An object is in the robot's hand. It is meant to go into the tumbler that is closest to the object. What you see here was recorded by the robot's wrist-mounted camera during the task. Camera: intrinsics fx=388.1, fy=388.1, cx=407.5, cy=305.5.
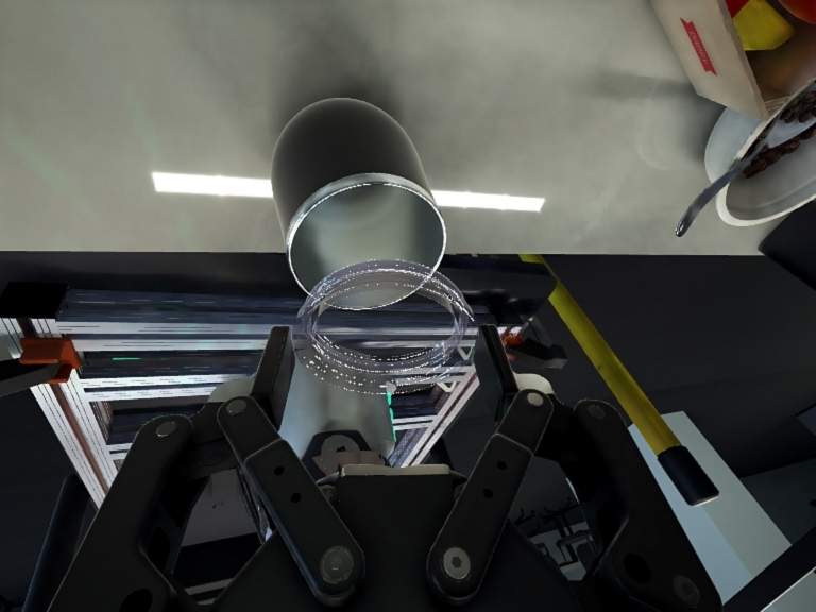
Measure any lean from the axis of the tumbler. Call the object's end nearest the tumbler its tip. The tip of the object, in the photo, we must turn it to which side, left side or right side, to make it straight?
left
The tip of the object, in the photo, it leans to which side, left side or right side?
right
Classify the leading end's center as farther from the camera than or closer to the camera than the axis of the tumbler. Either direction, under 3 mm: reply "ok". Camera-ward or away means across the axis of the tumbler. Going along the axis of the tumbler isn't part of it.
Farther
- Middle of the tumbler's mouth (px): (370, 254)
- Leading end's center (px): (386, 317)
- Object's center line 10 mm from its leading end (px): (386, 334)
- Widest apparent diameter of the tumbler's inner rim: 153 px
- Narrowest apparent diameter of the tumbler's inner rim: 118 px
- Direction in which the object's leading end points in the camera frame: [-0.05, -0.74, 0.67]
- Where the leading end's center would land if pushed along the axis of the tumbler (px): (371, 268)
